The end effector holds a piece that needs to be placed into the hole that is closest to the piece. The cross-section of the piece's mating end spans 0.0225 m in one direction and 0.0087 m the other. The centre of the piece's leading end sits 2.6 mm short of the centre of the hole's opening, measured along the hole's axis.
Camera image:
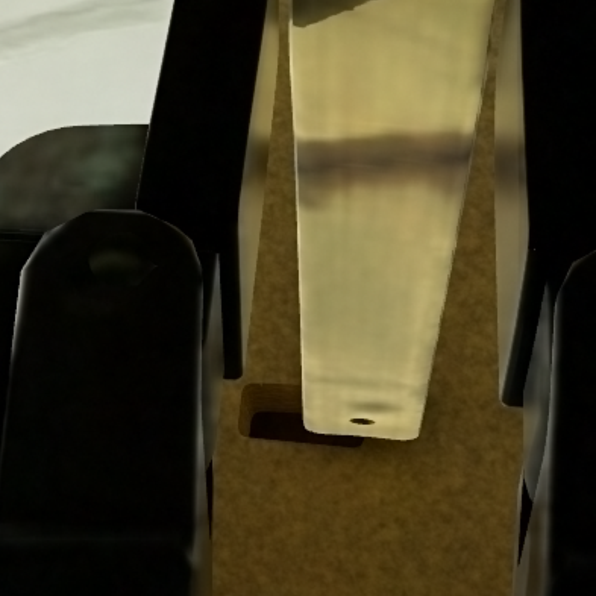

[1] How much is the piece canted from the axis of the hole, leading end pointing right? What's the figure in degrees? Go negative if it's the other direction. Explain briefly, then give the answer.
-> Leading end at (362, 417)
50 mm back along its center line: (368, 348)
If it were straight, that would be at (366, 370)
The difference has a component of 2.0 px right
At about 5.99 px/mm, that's 2.0 / 5.99 = 0.3 mm
Its rear end leans asin(0.3 / 50) = 0° that way
Answer: 0

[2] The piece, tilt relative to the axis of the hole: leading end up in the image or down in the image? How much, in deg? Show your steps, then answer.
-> Leading end at (362, 417)
50 mm back along its center line: (368, 348)
If it were straight, that would be at (366, 370)
The difference has a component of 22.8 px up in the image
At about 5.94 px/mm, that's 22.8 / 5.94 = 3.8 mm
Its rear end leans asin(3.8 / 50) = 4° that way, so its leading end points down in the image
Answer: down, 4°

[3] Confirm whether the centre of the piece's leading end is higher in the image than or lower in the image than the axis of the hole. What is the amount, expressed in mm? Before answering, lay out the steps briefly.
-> Leading end at (362, 417), hole at (303, 413)
Gap along the axis ≈ 2.6 mm
Pushed straight in, it lands at (362, 419)
Its miss has a component of 5.7 px down in the image
Scale that way ≈ 5.09 px/mm
Offset = 5.7 / 5.09 = 1.1 mm
Answer: lower, 1.1 mm

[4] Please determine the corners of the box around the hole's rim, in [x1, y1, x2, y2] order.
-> [238, 382, 367, 447]

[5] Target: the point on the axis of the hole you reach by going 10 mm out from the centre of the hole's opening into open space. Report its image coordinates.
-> (301, 405)

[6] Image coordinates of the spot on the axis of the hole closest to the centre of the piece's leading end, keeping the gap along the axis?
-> (302, 411)
